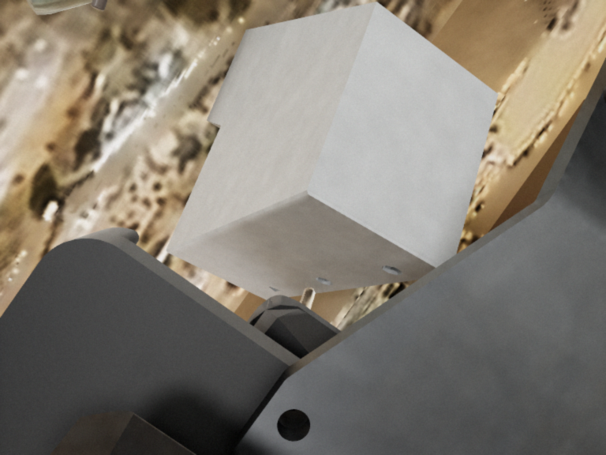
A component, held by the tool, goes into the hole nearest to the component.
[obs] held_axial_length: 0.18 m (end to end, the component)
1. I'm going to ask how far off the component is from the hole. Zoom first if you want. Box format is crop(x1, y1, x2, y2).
crop(270, 230, 370, 330)
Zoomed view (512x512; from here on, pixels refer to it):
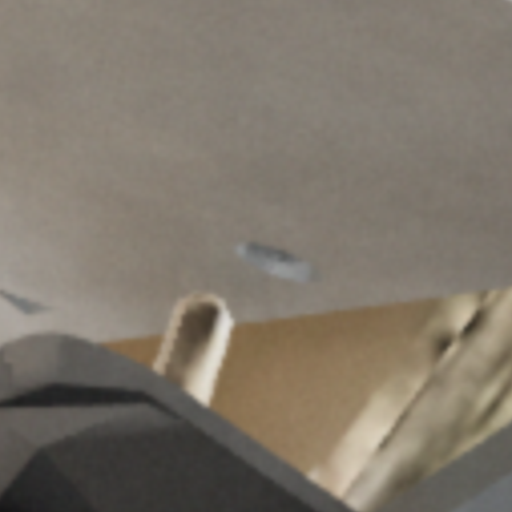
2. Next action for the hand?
Swing the component's back end 6 degrees away from the camera, pivoting on its leading end. Shift the component 3.1 mm right and 8.6 mm towards the camera. Then guide it straight in.
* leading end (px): [208, 299]
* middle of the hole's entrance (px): [278, 263]
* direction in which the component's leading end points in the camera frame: [0.29, -0.85, 0.44]
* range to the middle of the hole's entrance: 18.0 cm
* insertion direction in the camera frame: [0.32, -0.88, 0.35]
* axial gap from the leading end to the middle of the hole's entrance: 1.0 mm
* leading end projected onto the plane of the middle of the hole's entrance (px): [214, 284]
